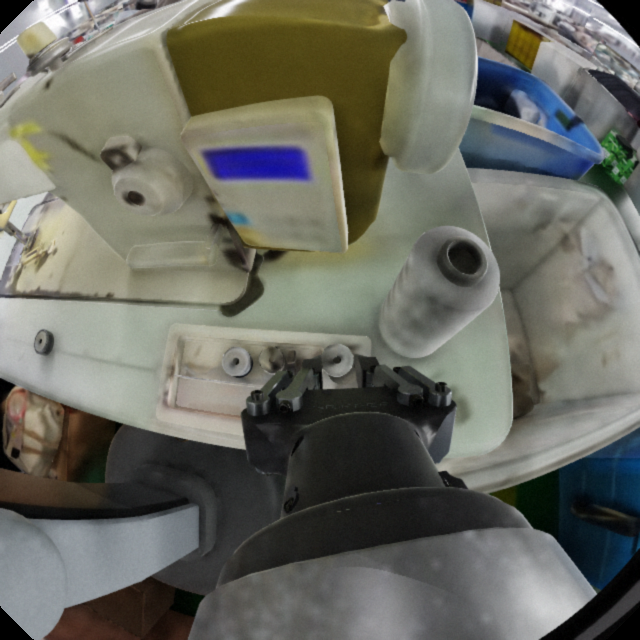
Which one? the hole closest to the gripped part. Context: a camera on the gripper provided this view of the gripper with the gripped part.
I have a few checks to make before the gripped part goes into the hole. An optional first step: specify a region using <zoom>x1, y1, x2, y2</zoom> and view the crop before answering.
<zoom>280, 310, 380, 410</zoom>
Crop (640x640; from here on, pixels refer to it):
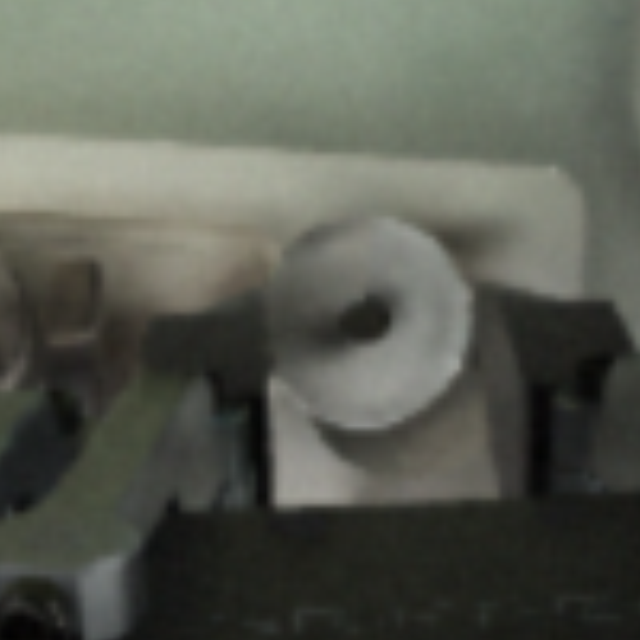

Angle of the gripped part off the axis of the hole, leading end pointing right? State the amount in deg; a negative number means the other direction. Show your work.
Leading end at x=361, y=327
10 mm back along its center line: x=364, y=319
If it were straight, that would be at x=364, y=311
The difference has a component of 0.4 px right
At about 8.2 px/mm, that's 0.4 / 8.2 = 0.0 mm
Its rear end leans asin(0.0 / 10) = 0° that way
Final answer: 0

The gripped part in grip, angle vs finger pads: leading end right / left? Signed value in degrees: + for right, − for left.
0

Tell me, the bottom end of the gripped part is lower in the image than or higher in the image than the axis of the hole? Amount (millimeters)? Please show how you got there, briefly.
Leading end at x=361, y=327, hole at x=405, y=371
Gap along the axis ≈ 1.9 mm
Pushed straight in, it lands at x=361, y=329
Its miss has a component of 41.9 px toward the top of the picture
Scale that way ≈ 7.68 px/mm
Offset = 41.9 / 7.68 = 5.5 mm
Final answer: Higher, 5.5 mm

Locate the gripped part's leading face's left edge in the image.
x=260, y=327

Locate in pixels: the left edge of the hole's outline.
x=296, y=372

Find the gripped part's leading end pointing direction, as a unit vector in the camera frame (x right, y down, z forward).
[0.01, 0.23, 0.97]
